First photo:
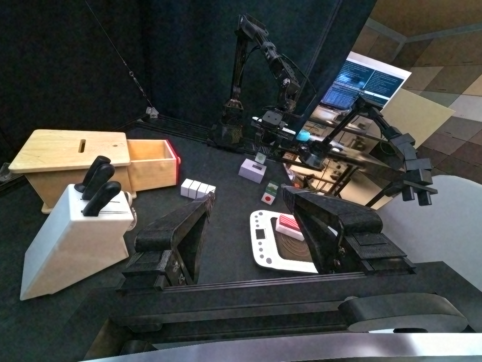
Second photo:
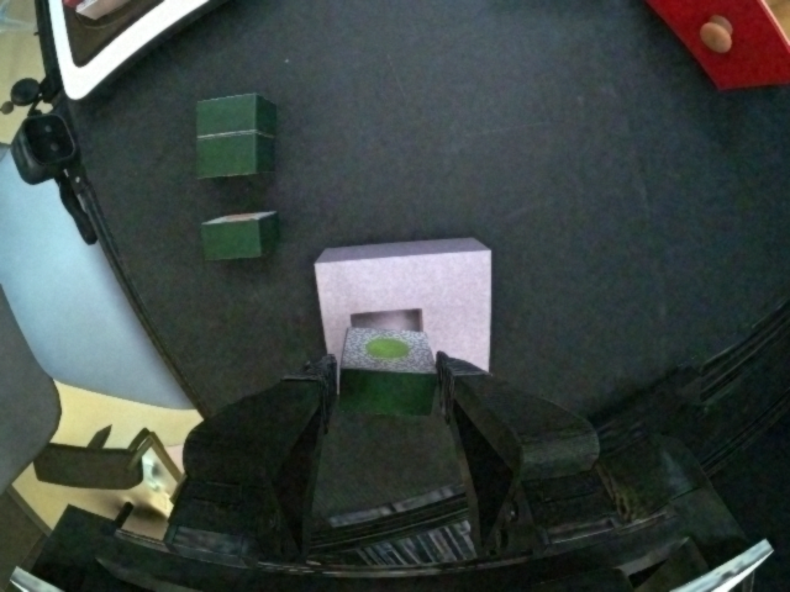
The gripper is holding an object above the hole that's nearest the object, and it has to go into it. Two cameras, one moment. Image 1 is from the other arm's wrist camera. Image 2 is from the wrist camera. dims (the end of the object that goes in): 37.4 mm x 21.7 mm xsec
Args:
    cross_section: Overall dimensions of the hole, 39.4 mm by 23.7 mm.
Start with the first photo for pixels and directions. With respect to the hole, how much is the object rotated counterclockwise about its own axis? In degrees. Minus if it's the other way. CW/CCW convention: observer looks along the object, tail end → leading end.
-9
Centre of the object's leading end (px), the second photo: [385, 348]
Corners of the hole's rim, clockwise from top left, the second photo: [349, 313], [422, 307], [423, 346], [354, 352]
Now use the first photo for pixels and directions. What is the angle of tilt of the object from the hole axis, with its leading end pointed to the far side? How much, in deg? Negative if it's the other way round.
-1
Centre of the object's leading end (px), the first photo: [259, 161]
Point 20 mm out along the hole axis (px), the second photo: [388, 346]
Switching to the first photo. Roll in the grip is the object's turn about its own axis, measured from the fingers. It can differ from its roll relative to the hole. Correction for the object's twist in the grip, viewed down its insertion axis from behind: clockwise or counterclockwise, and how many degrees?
Counterclockwise 4°
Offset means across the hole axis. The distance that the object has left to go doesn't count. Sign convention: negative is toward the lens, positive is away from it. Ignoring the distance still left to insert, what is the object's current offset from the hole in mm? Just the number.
-4
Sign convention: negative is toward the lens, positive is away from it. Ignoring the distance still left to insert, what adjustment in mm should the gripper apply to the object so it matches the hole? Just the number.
4
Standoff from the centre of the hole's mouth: 29 mm
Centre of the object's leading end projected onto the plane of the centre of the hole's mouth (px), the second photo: [384, 324]
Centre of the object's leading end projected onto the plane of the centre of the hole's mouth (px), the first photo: [257, 167]
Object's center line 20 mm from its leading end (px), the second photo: [385, 370]
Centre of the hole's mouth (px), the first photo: [257, 167]
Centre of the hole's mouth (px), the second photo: [387, 330]
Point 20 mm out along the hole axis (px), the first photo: [258, 163]
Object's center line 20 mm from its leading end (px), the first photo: [261, 157]
